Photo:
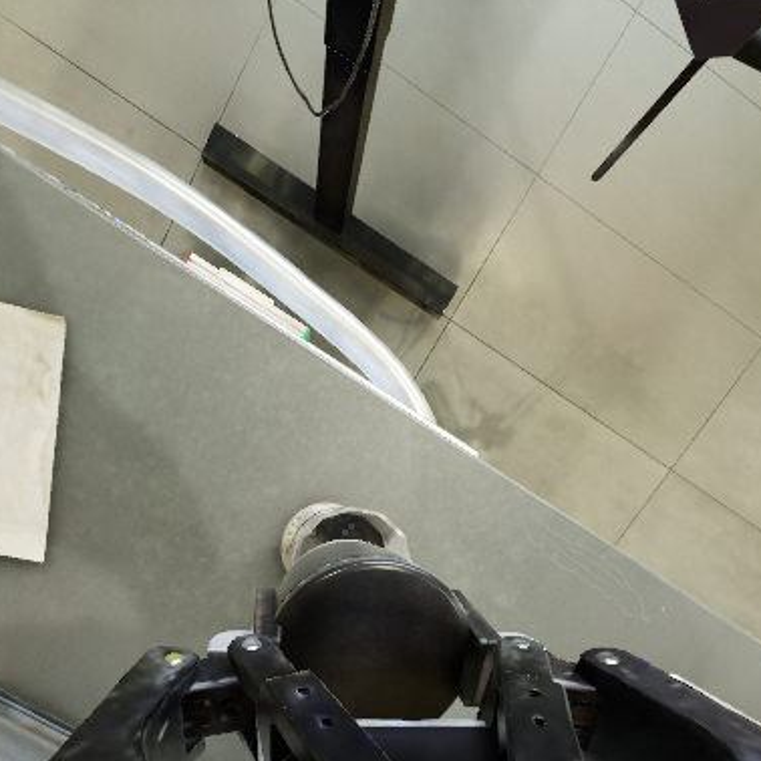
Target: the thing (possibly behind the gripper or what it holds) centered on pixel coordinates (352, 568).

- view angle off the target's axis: 9°
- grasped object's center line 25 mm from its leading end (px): x=353, y=629

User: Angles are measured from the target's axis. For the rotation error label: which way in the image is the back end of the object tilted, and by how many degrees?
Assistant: Right, 2°

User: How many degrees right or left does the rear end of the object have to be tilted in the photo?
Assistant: 2° left.

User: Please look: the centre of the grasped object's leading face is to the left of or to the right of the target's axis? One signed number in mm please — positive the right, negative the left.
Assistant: -5.5

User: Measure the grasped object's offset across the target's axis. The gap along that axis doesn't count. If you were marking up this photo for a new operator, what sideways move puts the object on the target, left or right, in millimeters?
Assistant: Right, 5.5 mm

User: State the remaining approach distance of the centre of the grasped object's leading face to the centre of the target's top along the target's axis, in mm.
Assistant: Can't tell exactly when looking along the axis: probably 15 to 37 mm. A look from the side would settle it.
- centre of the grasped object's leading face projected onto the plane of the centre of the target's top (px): x=338, y=597

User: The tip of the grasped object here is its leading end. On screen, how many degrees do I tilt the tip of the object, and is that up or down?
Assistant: 9°, down
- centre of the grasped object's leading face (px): x=343, y=605
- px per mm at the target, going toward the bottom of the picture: 2.4

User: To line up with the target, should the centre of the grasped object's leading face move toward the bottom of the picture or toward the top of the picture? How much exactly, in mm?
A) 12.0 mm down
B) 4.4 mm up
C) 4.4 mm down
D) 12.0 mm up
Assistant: D
